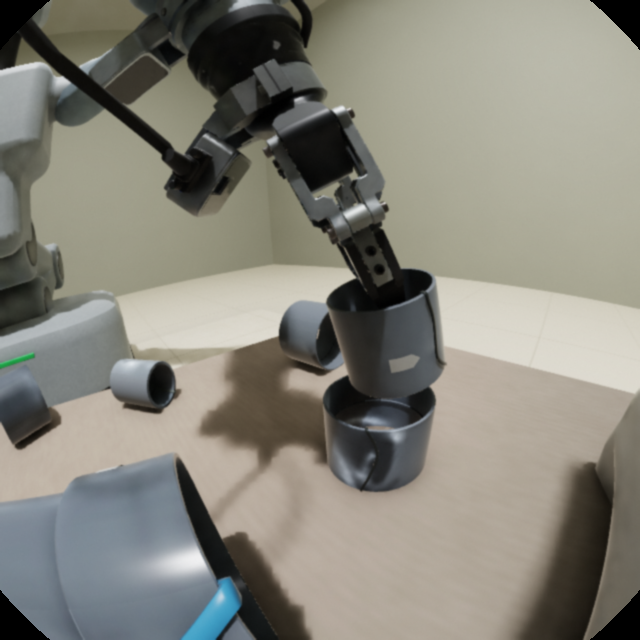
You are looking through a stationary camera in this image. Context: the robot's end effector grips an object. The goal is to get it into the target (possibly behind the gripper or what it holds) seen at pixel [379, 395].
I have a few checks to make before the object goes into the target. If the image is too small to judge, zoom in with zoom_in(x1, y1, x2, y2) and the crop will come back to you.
zoom_in(260, 290, 500, 530)
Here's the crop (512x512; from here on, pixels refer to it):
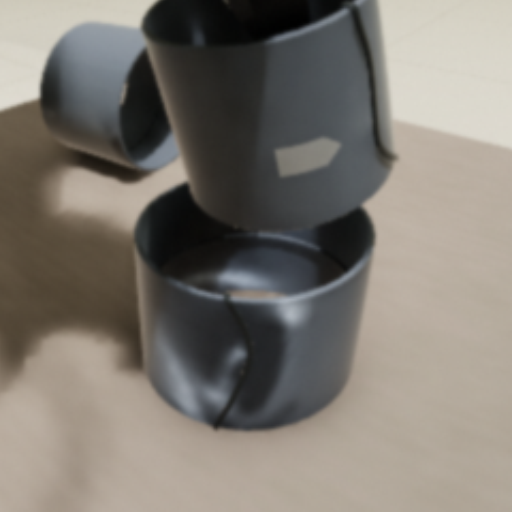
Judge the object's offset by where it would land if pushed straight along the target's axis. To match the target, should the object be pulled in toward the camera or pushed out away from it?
Pushed out
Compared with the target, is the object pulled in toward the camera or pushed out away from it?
Pulled in
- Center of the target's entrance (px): [255, 225]
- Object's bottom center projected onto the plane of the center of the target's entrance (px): [289, 240]
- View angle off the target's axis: 58 degrees
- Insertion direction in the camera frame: [0.07, 0.95, 0.29]
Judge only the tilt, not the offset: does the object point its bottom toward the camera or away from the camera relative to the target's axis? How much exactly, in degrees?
9 degrees away
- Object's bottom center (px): [293, 164]
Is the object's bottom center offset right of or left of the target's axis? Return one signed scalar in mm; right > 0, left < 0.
+12.8
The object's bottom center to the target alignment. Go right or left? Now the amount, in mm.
12.8 mm left
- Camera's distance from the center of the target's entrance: 23.1 cm
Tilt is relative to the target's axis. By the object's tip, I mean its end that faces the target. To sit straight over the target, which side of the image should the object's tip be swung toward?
Left
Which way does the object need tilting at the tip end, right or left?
Left
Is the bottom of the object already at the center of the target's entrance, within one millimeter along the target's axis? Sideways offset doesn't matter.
No
